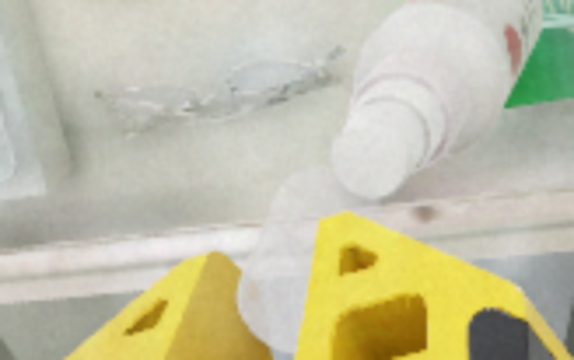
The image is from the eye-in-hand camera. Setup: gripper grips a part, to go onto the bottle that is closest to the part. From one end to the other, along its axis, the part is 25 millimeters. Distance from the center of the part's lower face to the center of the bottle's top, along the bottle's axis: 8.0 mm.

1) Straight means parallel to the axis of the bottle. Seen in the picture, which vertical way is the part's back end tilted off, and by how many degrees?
Down, 7°
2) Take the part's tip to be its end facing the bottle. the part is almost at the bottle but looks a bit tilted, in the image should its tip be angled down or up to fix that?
its tip should be angled down.
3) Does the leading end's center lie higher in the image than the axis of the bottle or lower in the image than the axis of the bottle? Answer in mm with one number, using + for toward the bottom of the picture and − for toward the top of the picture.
+5.9
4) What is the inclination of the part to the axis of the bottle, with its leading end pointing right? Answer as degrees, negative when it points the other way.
-6
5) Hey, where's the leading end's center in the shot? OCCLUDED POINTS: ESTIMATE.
(327, 214)
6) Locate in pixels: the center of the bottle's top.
(368, 162)
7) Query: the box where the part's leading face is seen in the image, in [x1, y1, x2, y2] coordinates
[274, 165, 382, 261]
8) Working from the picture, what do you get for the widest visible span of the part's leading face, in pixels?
110
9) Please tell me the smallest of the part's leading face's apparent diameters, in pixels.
93
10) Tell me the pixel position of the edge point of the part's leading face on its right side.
(382, 217)
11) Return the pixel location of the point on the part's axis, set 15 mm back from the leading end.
(308, 268)
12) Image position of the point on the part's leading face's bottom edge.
(329, 261)
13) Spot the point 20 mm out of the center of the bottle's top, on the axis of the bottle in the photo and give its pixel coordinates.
(331, 210)
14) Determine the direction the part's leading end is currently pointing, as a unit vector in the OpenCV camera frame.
[0.18, -0.42, 0.89]
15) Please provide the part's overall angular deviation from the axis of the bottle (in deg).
10
